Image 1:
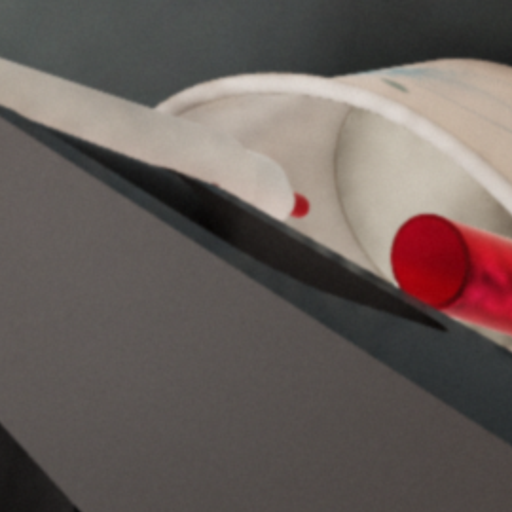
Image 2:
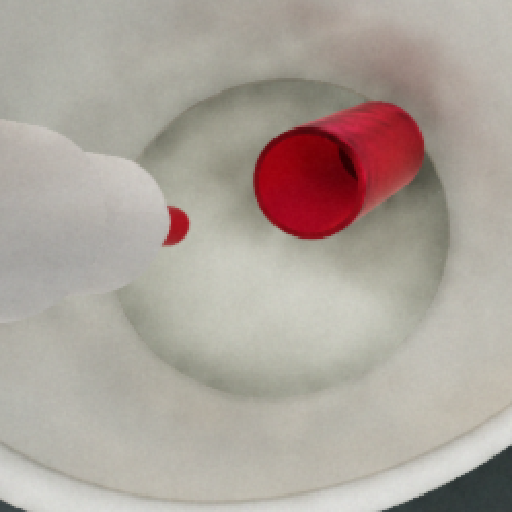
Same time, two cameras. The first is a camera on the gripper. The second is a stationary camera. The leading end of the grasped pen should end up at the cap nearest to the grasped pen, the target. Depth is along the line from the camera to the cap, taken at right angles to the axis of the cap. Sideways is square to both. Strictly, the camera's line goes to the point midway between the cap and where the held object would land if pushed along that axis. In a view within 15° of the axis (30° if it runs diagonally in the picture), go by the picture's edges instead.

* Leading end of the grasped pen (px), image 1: [301, 206]
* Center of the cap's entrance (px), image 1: [428, 260]
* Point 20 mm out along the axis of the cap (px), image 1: [336, 230]
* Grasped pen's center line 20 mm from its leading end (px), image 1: [228, 184]
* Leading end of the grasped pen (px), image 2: [176, 226]
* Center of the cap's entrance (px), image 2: [308, 183]
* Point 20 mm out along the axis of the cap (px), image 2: [238, 220]
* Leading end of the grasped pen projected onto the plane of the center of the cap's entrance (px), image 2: [294, 171]
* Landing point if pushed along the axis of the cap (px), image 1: [438, 251]

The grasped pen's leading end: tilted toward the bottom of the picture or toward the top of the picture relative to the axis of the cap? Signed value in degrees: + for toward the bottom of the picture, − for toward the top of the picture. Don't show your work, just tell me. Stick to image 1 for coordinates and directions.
-1

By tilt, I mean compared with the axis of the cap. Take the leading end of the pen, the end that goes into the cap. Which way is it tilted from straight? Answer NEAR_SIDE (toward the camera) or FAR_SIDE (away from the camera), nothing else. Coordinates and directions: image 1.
FAR_SIDE

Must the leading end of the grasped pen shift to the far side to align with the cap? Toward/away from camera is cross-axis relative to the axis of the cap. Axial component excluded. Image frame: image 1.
Yes
